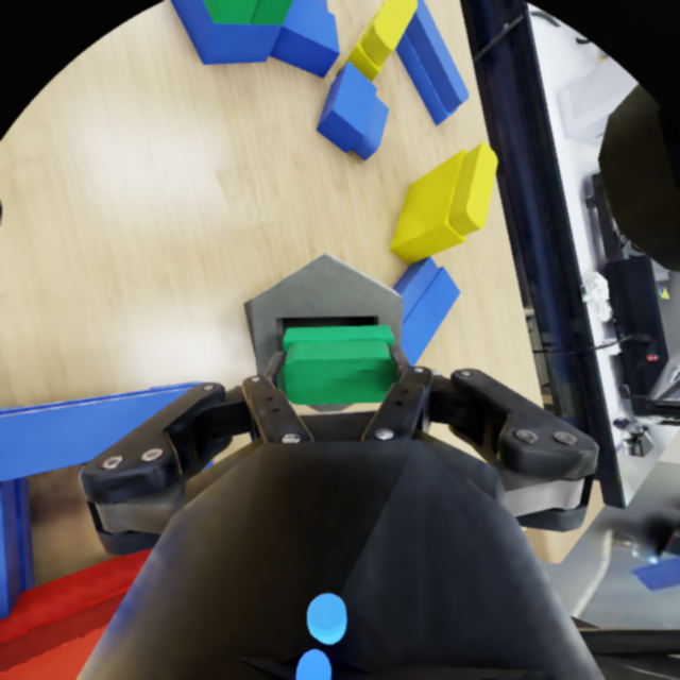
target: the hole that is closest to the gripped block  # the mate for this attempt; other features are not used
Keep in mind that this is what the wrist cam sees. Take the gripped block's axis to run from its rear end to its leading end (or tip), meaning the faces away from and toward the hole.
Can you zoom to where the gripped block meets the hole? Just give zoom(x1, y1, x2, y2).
zoom(200, 190, 450, 440)
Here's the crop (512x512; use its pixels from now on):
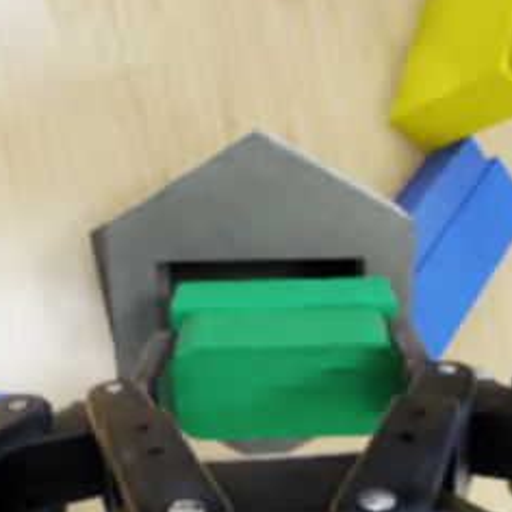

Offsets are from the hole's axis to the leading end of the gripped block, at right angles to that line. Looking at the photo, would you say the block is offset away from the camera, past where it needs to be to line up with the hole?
Yes

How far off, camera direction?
2.5 mm too far from the camera.

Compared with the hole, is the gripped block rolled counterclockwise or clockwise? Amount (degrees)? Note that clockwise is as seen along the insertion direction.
0°

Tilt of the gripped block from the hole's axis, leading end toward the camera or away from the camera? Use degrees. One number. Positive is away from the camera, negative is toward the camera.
-7

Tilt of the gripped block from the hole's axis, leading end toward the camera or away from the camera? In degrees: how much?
7° toward
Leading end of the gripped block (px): [283, 326]
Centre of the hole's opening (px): [261, 311]
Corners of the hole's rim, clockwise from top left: [154, 261], [365, 257], [363, 358], [162, 362]
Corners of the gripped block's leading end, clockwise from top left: [177, 282], [386, 276], [382, 367], [185, 373]
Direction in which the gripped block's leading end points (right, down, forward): [-0.02, -0.41, 0.91]
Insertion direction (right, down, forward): [-0.01, -0.30, 0.95]
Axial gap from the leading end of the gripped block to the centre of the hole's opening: 6.7 mm
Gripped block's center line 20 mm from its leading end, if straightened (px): [283, 349]
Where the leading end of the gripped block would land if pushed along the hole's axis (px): [283, 319]
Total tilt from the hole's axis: 7°
